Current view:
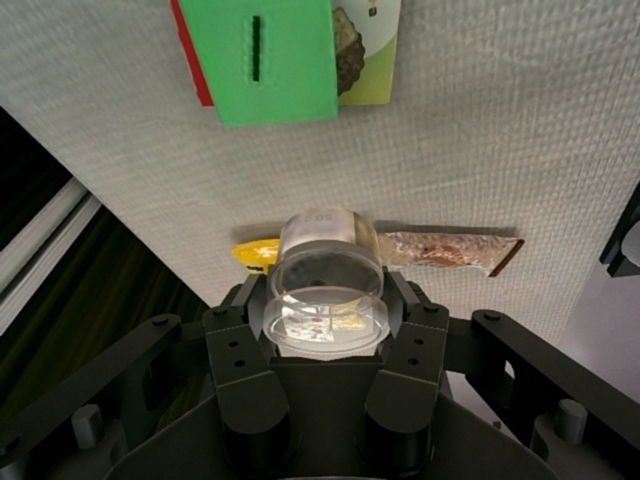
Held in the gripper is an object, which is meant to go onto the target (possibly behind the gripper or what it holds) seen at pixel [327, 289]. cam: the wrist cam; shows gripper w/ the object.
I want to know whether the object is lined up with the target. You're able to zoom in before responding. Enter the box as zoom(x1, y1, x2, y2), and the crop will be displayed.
zoom(220, 190, 430, 400)
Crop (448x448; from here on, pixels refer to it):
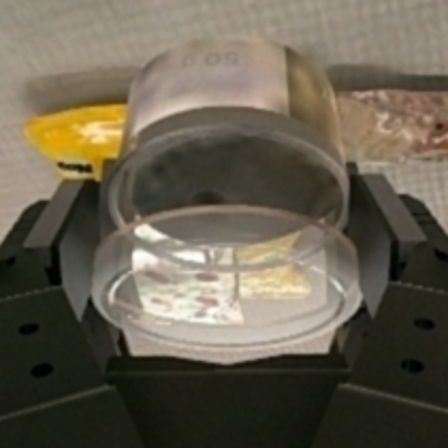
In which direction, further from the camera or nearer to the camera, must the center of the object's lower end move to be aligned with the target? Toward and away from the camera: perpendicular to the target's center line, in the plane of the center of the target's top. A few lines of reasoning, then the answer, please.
Leading end at (226, 273), target at (229, 211)
Gap along the axis ≈ 13.1 mm
Pushed straight on, it lands at (227, 226)
Its miss has a component of 15.1 px further from the camera
Scale that way ≈ 2.36 px/mm
Offset = 15.1 / 2.36 = 6.4 mm
So: Nearer
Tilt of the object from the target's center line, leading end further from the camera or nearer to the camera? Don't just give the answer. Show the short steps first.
Leading end at (226, 273)
10 mm back along its center line: (226, 314)
If it were straight, that would be at (226, 312)
The difference has a component of 2.0 px further from the camera
At about 2.13 px/mm, that's 2.0 / 2.13 = 0.9 mm
Its back end leans asin(0.9 / 10) = 5° that way, so its leading end points nearer to the camera
So: Nearer
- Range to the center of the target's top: 16.7 cm
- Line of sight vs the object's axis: 65°
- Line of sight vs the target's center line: 55°
